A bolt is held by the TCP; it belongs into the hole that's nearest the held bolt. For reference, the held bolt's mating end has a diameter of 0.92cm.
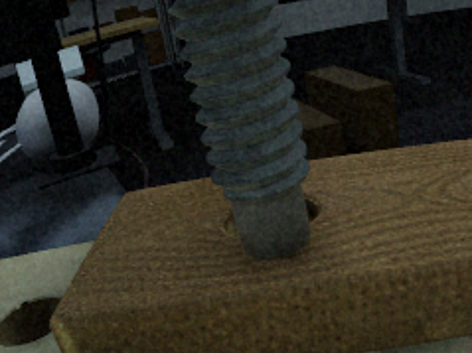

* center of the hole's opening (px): (270, 213)
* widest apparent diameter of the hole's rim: 97 px
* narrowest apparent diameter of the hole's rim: 39 px
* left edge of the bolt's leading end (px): (243, 250)
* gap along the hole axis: 0.4 mm
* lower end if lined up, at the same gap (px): (269, 211)
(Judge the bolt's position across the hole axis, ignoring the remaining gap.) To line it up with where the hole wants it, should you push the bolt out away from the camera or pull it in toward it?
Push out
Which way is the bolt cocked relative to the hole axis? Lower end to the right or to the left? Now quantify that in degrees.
2 degrees right
